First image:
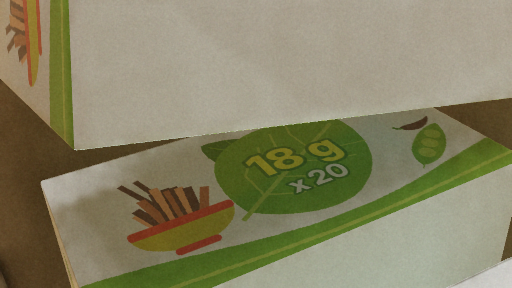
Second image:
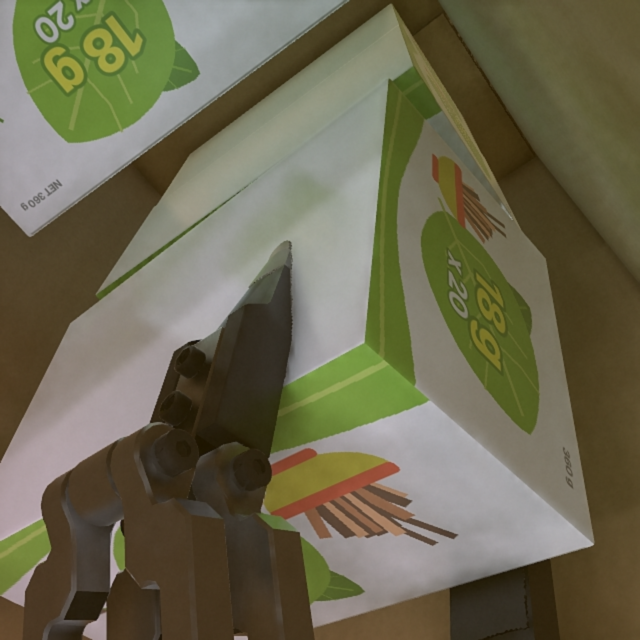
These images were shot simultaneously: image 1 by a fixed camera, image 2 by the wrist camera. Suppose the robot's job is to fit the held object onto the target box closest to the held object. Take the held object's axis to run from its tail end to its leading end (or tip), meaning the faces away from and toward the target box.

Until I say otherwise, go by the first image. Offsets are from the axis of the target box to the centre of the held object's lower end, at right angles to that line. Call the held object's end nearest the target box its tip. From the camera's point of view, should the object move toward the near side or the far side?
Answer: Toward the far side.
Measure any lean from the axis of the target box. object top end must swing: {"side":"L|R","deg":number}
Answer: {"side":"L","deg":5.5}
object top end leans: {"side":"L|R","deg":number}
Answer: {"side":"R","deg":5.5}
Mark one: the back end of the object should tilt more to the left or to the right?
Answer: left
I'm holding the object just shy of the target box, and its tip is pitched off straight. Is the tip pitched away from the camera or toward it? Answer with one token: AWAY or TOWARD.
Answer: TOWARD
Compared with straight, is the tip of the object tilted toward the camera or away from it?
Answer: The tip is tilted 14.3° toward the camera.
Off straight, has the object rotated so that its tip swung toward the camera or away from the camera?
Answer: Toward the camera
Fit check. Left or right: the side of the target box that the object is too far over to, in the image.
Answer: Right
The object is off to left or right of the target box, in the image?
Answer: Right
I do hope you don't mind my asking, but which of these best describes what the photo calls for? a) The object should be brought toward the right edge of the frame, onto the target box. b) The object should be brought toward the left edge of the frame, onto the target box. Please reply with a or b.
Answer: b
